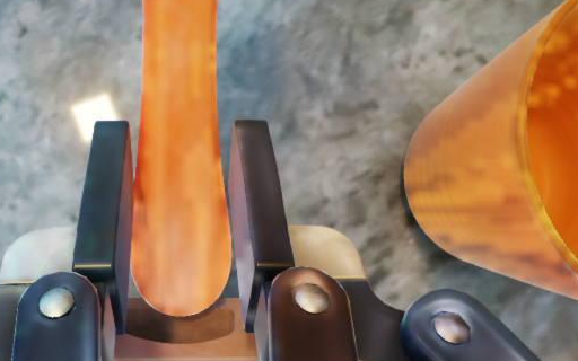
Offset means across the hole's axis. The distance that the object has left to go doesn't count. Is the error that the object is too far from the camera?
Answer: Yes
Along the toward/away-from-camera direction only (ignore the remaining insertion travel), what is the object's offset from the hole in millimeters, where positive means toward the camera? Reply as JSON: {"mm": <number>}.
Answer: {"mm": -1.9}
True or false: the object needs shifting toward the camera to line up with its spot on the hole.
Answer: True
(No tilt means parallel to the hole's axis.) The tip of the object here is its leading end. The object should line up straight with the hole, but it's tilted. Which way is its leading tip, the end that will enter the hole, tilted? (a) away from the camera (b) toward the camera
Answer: a
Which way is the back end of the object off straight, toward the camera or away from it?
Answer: Toward the camera, by 9°.
